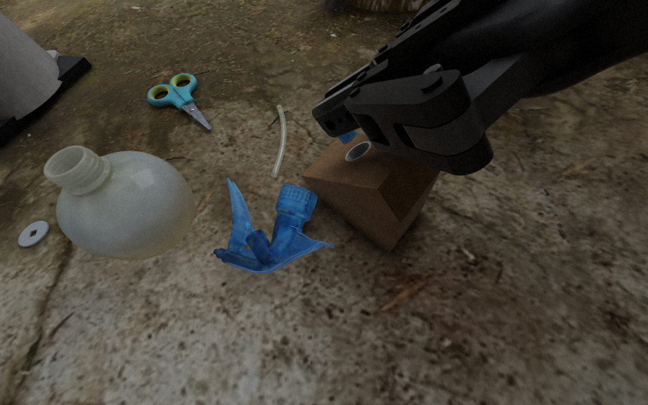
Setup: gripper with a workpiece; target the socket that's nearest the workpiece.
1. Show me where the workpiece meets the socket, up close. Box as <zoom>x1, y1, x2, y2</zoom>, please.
<zoom>310, 100, 410, 200</zoom>
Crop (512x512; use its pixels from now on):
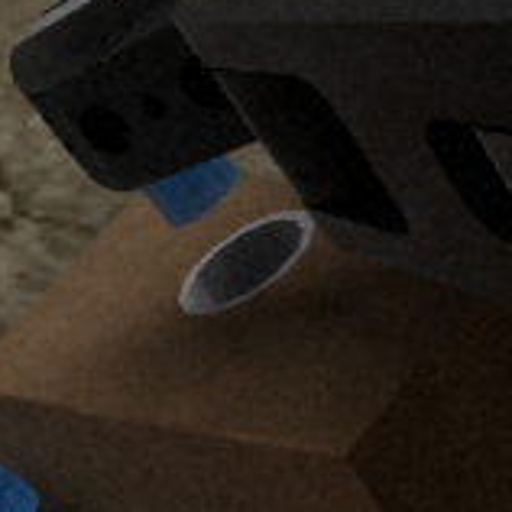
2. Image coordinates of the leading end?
(205, 199)
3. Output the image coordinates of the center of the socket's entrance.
(244, 262)
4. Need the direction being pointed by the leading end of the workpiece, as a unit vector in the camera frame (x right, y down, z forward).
[0.66, 0.65, 0.38]
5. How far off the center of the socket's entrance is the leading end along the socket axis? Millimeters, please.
9 mm
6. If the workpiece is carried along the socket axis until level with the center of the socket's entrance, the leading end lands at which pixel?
(241, 253)
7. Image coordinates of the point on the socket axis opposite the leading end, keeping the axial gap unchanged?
(208, 207)
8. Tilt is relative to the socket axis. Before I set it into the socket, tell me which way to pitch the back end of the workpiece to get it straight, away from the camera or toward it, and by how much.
Toward the camera by 5°
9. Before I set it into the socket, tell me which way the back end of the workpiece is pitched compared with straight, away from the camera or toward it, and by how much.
Away from the camera by 5°
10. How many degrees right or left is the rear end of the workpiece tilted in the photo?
6° left.
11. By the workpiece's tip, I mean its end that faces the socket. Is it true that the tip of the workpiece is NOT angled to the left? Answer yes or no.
yes
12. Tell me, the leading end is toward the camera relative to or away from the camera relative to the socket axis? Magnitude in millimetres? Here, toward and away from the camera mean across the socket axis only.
3 mm away
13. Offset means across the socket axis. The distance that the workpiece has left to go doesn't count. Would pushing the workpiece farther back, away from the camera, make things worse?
Yes
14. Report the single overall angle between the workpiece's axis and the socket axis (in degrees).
8
